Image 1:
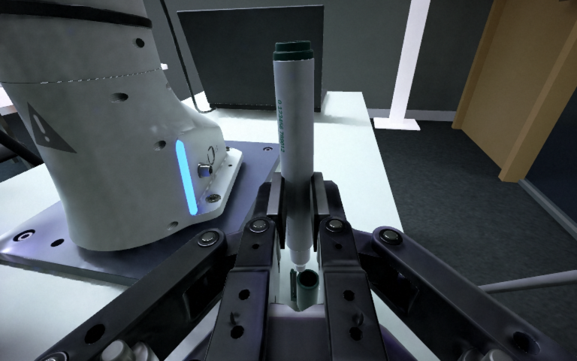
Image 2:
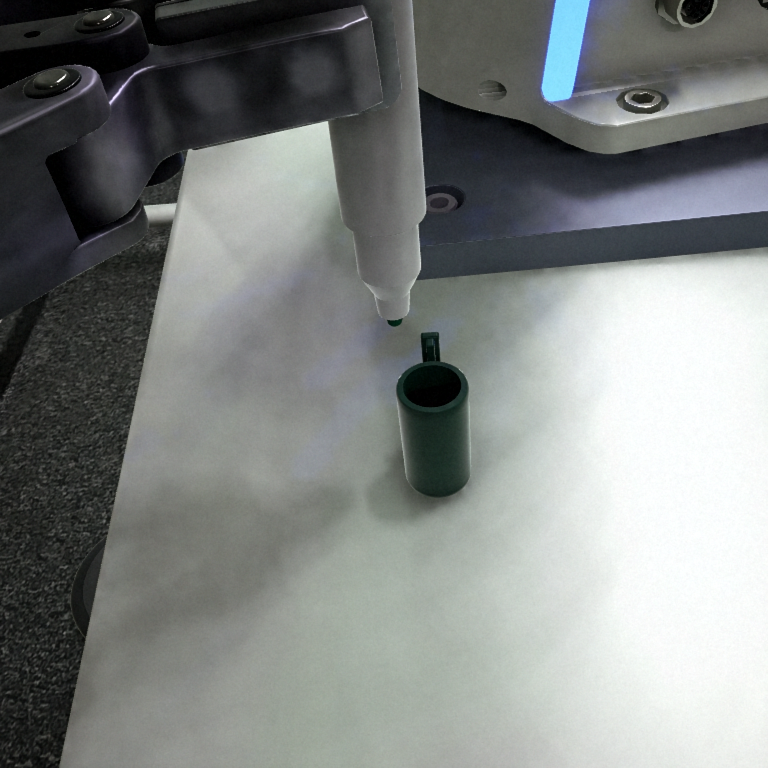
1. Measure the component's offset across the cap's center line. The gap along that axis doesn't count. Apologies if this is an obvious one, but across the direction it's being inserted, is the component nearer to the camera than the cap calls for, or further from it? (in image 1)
nearer
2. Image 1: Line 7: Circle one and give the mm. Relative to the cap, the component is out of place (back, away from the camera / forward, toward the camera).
Forward, toward the camera, 6.5 mm
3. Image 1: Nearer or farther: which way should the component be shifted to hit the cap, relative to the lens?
Farther
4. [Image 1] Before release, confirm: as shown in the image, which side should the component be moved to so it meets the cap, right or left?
Right
